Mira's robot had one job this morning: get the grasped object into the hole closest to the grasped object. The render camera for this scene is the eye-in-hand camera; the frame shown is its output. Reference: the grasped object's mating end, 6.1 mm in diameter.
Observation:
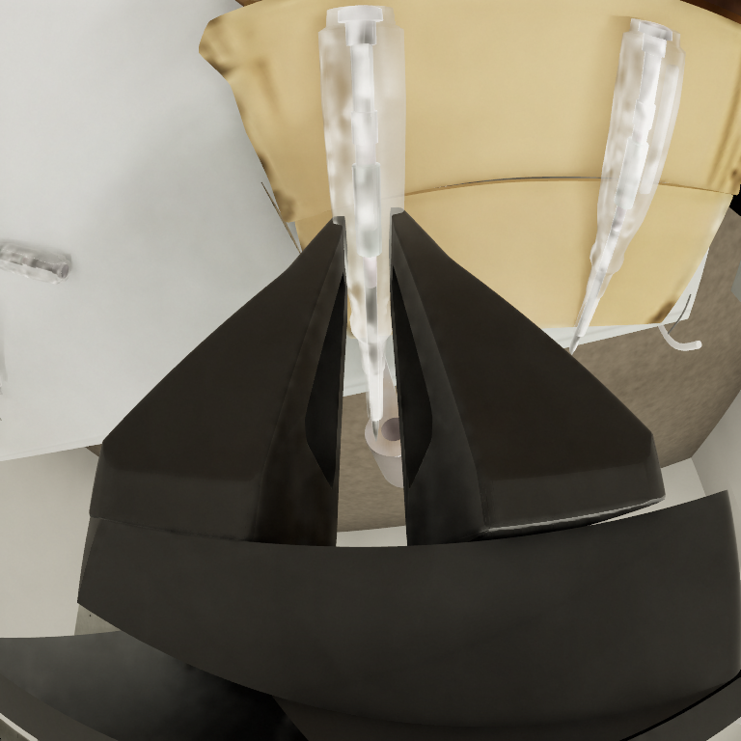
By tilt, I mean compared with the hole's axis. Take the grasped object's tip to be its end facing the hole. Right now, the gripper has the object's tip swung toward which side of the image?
Left
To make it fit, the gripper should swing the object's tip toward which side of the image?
Right
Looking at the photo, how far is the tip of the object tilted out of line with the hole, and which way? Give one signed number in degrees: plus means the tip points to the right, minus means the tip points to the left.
-12°
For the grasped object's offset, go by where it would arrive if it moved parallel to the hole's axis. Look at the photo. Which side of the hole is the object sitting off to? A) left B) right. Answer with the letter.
A
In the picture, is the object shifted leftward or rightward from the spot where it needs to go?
It's shifted leftward.
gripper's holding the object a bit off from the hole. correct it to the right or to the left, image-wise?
to the right
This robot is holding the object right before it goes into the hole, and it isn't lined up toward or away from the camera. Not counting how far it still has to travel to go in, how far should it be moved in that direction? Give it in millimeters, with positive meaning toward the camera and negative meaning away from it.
-3.2 mm
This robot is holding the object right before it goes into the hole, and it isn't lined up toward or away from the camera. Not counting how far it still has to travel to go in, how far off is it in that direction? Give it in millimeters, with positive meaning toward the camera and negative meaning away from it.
+3.2 mm
